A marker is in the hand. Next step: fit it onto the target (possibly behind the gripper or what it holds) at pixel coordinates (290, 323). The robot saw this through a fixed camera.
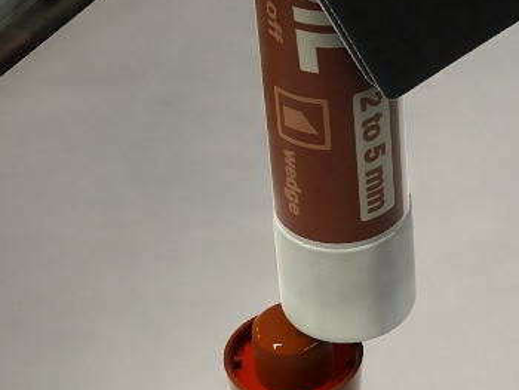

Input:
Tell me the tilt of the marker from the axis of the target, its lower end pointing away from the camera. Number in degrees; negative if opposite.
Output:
0.6
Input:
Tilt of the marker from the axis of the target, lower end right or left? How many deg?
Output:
left, 0.6 degrees
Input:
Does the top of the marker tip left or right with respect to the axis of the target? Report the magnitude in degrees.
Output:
right, 0.6 degrees
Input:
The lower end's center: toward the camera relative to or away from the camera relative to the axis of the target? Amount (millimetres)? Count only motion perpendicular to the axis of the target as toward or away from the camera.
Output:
away, 2 mm
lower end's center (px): [348, 297]
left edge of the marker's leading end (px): [281, 303]
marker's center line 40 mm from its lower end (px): [331, 60]
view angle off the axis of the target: 47.4 degrees
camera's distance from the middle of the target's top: 38.0 cm
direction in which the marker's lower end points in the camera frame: [0.06, 0.72, 0.70]
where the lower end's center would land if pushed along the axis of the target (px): [349, 304]
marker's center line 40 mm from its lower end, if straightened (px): [327, 58]
